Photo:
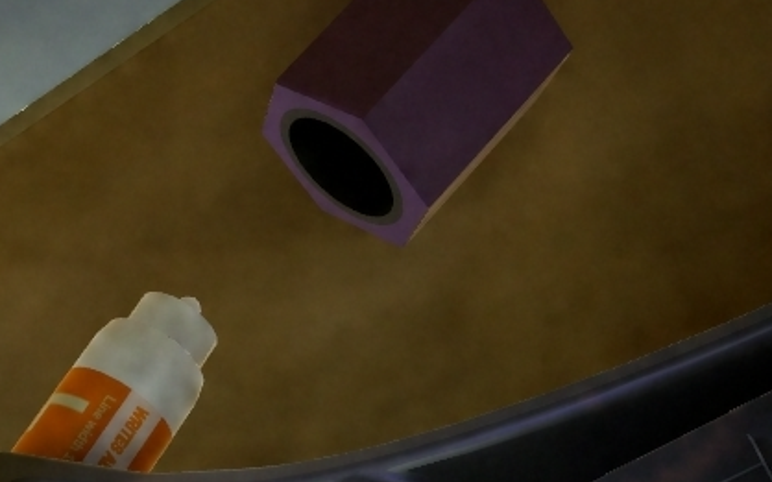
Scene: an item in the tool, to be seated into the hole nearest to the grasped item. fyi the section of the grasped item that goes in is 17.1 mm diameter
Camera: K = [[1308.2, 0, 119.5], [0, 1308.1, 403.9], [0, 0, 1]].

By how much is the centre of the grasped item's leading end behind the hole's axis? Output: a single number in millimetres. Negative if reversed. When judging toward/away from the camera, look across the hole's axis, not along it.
-11

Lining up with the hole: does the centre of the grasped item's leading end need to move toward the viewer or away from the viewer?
away

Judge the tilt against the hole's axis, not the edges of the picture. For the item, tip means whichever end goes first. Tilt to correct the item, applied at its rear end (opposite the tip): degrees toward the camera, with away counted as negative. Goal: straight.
-8.9°

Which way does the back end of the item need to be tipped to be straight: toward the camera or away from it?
The back end needs to be tipped away from the camera.

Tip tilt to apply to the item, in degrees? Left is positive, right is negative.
-7.4°

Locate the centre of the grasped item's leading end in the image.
x=194, y=299

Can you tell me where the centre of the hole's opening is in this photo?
x=340, y=168

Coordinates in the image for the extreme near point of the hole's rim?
x=360, y=146

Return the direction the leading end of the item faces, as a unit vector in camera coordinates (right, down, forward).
[0.54, -0.77, 0.33]

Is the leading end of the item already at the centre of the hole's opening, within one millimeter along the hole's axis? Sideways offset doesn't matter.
no

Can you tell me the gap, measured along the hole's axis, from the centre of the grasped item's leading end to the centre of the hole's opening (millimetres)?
35

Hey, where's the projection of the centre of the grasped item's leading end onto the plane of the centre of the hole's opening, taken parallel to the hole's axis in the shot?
x=349, y=133
